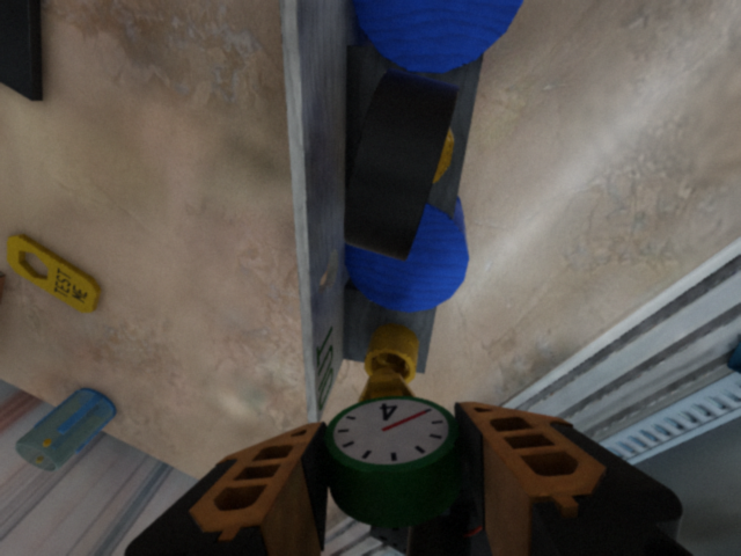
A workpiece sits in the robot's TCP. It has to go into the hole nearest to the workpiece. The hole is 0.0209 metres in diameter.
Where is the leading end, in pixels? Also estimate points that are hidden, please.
[384, 379]
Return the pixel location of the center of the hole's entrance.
[389, 368]
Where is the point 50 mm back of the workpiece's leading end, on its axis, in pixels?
[390, 431]
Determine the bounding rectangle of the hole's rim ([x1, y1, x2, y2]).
[370, 353, 409, 382]
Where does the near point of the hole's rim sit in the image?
[392, 354]
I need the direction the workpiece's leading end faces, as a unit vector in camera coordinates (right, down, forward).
[0.00, -0.11, 0.99]
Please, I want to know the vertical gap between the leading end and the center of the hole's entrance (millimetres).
8 mm
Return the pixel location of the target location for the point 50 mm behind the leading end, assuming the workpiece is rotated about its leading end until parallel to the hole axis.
[365, 469]
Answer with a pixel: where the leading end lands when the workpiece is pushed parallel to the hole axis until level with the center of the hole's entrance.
[386, 368]
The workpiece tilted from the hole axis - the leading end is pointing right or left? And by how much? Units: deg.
left, 7.7 degrees
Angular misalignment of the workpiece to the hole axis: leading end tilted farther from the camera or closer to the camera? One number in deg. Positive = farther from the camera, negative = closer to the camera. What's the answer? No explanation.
25.3
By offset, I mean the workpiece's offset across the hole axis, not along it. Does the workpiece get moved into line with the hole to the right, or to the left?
right
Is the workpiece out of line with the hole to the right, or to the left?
left
